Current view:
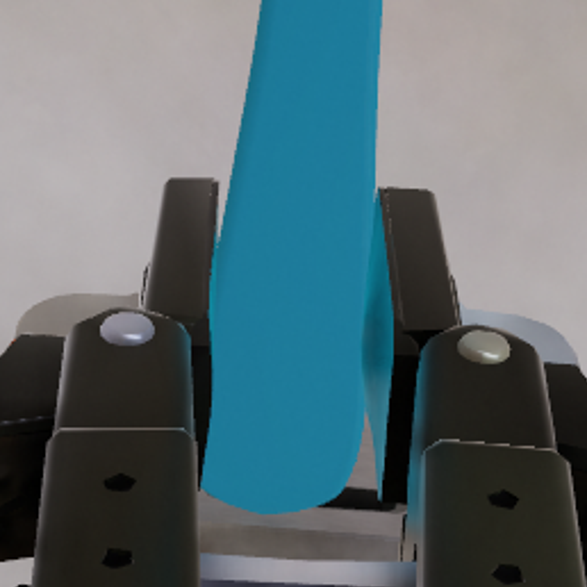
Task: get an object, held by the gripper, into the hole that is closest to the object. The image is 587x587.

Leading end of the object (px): (265, 505)
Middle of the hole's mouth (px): (306, 494)
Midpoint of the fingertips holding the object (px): (291, 258)
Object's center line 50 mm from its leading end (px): (300, 183)
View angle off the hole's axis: 66.3°
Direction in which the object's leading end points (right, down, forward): [-0.10, 0.83, 0.55]
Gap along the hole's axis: 0.0016 m
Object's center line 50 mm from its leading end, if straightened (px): (299, 150)
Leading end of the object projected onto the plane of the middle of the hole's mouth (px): (264, 515)
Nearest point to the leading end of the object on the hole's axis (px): (307, 484)
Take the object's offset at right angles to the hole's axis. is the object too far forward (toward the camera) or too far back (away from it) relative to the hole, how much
too far forward, 8.8 mm
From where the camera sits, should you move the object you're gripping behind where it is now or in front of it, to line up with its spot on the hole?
Behind
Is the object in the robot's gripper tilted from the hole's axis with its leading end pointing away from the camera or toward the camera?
Away
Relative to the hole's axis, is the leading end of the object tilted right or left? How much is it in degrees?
Left, 0.8°
